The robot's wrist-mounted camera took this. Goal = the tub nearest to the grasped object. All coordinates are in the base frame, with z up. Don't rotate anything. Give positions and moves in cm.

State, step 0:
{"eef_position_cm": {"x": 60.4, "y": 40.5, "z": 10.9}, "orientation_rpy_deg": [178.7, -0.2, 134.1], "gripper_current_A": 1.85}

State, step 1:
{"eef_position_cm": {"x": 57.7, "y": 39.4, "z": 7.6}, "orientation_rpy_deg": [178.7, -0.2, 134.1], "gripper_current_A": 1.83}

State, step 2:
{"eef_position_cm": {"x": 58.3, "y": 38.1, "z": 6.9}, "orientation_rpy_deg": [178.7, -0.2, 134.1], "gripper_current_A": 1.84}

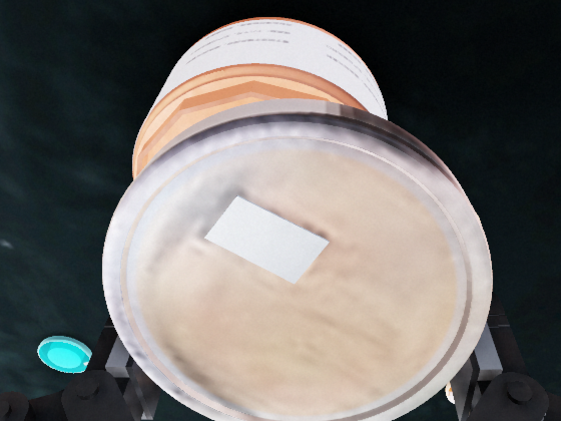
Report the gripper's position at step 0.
{"x": 60.4, "y": 40.5, "z": 10.9}
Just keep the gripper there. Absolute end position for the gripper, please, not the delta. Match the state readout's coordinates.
{"x": 58.3, "y": 38.1, "z": 6.9}
